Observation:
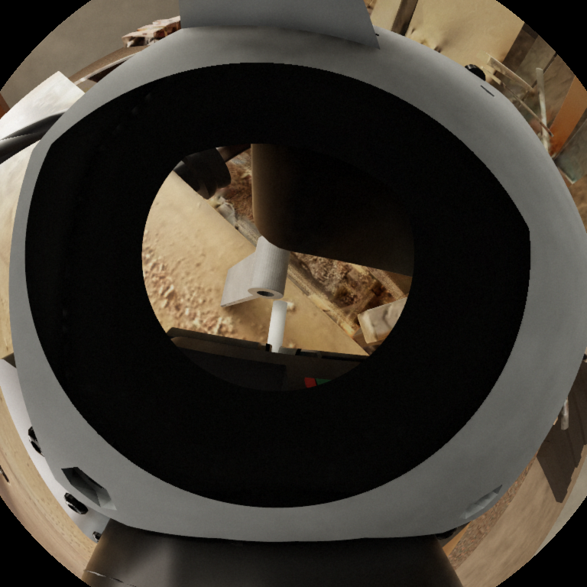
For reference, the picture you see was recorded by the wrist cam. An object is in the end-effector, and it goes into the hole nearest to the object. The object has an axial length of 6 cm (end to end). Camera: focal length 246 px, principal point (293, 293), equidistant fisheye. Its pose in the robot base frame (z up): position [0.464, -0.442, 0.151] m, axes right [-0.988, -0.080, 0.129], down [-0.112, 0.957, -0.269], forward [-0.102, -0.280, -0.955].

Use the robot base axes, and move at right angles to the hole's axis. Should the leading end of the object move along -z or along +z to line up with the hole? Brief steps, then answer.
Move right ≈ -8.6 mm, along [-1.00, 0.06, 0.01]
Move farther from the camera ≈ -3.8 mm, along [-0.01, 0.00, -1.00]
z: -8.6 × 0.01 + -3.8 × -1.0 = 3.7 mm
So: +z
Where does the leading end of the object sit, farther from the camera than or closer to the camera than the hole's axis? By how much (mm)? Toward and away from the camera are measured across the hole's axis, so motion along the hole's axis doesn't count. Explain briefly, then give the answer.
Leading end at (280, 302), hole at (265, 293)
Gap along the axis ≈ 2.5 mm
Pushed straight in, it lands at (281, 298)
Its miss has a component of 1.8 px farther from the camera
Scale that way ≈ 0.49 px/mm
Offset = 1.8 / 0.49 = 3.7 mm
So: Farther, 3.7 mm
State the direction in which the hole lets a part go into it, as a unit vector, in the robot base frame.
[-0.06, -1.00, 0.00]
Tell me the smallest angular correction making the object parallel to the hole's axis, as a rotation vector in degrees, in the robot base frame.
[-3, 0, -1]
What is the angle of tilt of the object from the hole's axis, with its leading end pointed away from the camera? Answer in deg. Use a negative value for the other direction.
3
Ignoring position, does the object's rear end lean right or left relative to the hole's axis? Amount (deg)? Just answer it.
Right, 1°
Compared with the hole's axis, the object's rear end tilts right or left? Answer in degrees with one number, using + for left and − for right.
-1
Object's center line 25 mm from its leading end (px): (274, 348)
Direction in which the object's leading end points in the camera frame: [0.12, -0.94, 0.33]
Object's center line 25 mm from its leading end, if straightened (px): (273, 348)
